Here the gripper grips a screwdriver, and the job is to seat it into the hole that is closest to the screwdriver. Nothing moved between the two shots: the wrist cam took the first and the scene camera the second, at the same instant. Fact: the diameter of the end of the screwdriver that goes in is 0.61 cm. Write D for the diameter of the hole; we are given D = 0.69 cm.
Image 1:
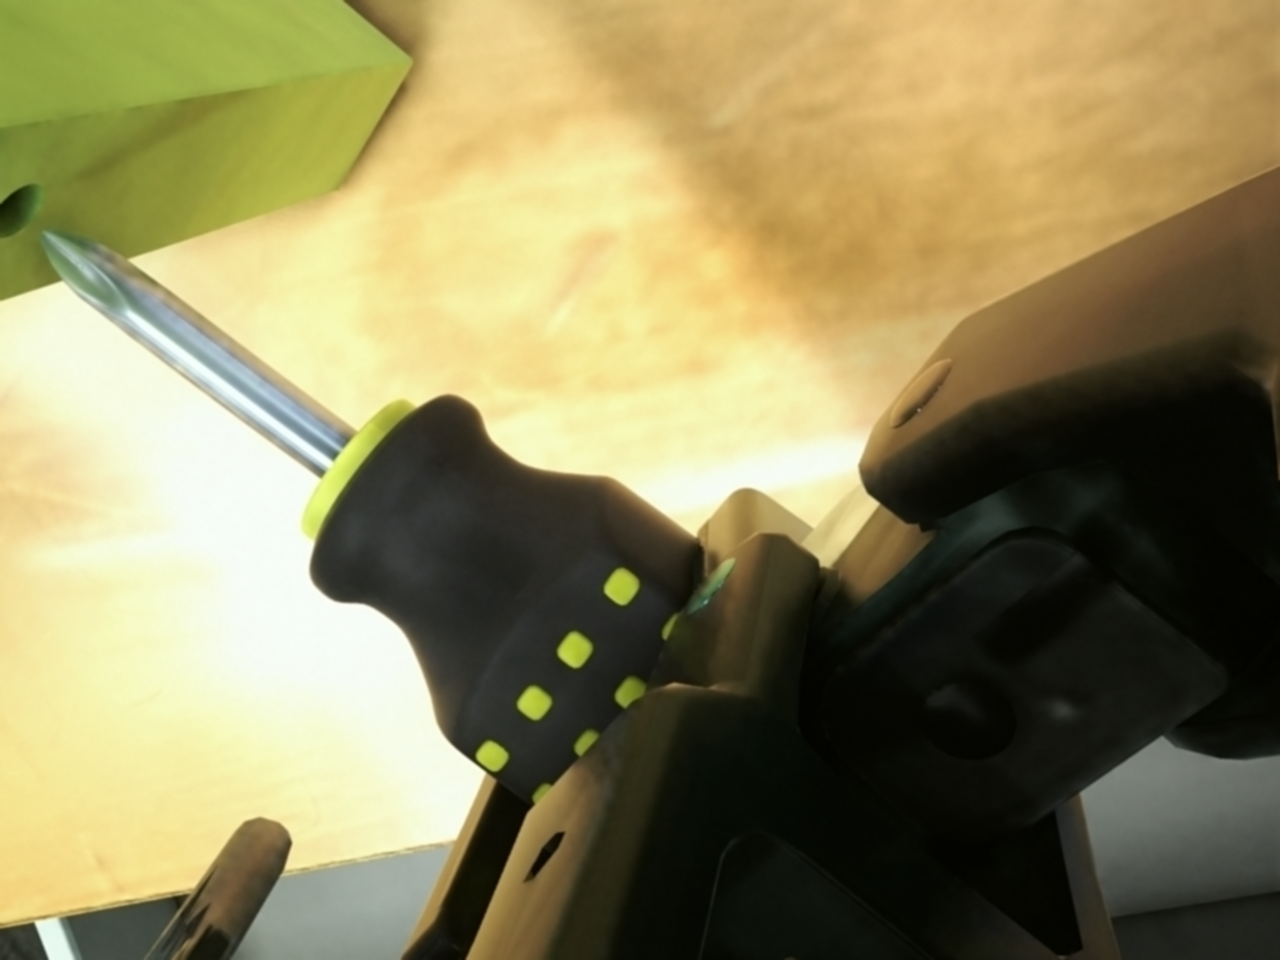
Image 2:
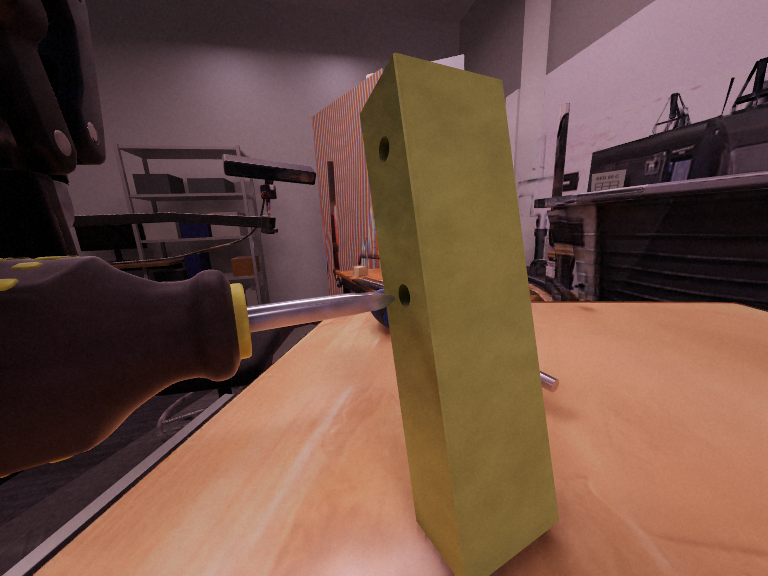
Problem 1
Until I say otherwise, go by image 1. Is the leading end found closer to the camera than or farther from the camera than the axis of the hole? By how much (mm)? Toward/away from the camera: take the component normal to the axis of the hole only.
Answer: farther, 0.3 mm
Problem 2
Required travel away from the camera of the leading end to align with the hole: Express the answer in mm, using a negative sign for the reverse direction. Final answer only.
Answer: -0.3
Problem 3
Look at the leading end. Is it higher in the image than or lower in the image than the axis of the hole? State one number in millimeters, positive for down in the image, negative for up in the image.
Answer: 0.0
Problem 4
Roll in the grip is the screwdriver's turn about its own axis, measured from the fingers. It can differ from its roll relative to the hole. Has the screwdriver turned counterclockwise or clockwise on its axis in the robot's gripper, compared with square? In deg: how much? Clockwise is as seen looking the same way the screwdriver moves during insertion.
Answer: counterclockwise, 4°
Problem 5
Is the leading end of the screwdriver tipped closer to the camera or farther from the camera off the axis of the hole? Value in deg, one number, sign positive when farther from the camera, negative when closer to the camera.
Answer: +3
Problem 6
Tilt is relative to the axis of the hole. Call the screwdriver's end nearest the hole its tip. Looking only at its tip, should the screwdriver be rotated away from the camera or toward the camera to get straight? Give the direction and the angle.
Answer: Toward the camera, 3°
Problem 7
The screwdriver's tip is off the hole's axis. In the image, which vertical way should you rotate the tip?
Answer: Up
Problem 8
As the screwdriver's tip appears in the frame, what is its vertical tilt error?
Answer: Tip tilted down
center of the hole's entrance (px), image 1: [17, 211]
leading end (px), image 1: [45, 234]
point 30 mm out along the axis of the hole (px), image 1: [250, 402]
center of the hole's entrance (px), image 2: [404, 295]
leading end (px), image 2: [393, 298]
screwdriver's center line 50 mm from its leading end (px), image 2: [186, 328]
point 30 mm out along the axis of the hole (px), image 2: [300, 312]
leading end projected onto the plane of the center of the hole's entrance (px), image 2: [403, 296]
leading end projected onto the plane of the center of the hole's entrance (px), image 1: [18, 212]
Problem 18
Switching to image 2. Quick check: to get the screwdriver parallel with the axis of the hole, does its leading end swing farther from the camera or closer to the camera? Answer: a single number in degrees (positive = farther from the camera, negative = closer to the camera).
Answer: -4
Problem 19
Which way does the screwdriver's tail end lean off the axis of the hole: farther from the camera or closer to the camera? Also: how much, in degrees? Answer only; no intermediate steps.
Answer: closer, 4°
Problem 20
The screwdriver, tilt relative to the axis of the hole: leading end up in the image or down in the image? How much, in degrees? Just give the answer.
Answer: down, 1°
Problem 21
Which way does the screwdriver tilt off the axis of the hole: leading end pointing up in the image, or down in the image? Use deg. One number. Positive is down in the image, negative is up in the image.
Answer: +1
